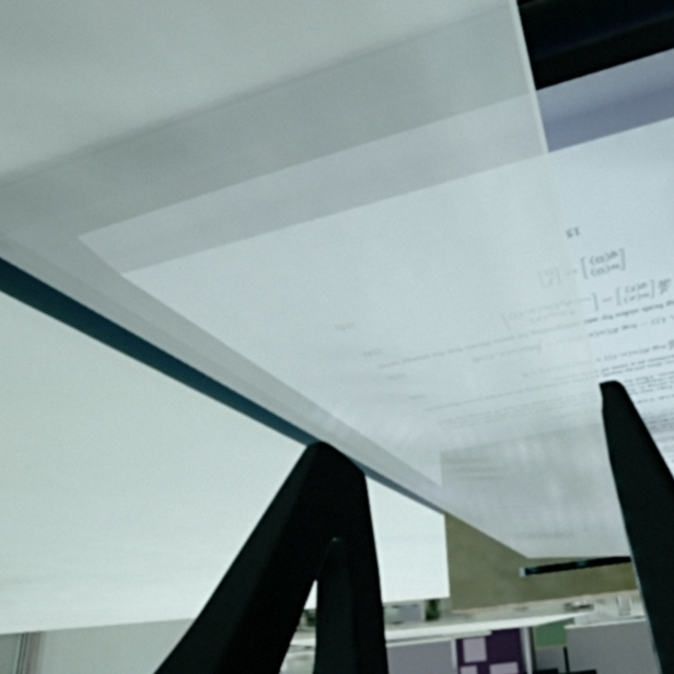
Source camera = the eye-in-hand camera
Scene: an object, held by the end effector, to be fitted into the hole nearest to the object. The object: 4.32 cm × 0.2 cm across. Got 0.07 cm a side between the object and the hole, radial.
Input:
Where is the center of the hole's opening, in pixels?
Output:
[576, 565]
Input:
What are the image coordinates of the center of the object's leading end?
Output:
[580, 554]
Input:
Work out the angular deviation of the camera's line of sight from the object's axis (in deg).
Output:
10°
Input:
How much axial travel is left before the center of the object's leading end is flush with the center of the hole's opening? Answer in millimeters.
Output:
Can't tell exactly when looking along the axis: probably 0 to 12 mm. A side view would settle it.
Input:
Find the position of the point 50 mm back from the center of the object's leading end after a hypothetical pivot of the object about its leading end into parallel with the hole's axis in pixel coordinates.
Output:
[558, 535]
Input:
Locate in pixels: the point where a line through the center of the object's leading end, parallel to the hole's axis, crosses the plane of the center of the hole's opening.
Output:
[581, 554]
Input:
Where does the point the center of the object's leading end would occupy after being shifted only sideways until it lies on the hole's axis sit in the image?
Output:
[575, 564]
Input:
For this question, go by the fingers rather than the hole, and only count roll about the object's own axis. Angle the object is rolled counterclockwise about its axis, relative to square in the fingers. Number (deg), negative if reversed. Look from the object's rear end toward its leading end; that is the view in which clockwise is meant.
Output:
-7
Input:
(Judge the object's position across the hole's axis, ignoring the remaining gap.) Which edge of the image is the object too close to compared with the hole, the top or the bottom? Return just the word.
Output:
top
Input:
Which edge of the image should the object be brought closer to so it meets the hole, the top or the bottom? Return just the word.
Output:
bottom
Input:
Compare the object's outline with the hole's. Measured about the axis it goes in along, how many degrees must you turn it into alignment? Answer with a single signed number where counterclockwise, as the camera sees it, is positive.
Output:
+6 degrees
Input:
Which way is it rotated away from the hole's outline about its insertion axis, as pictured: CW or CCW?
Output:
CW
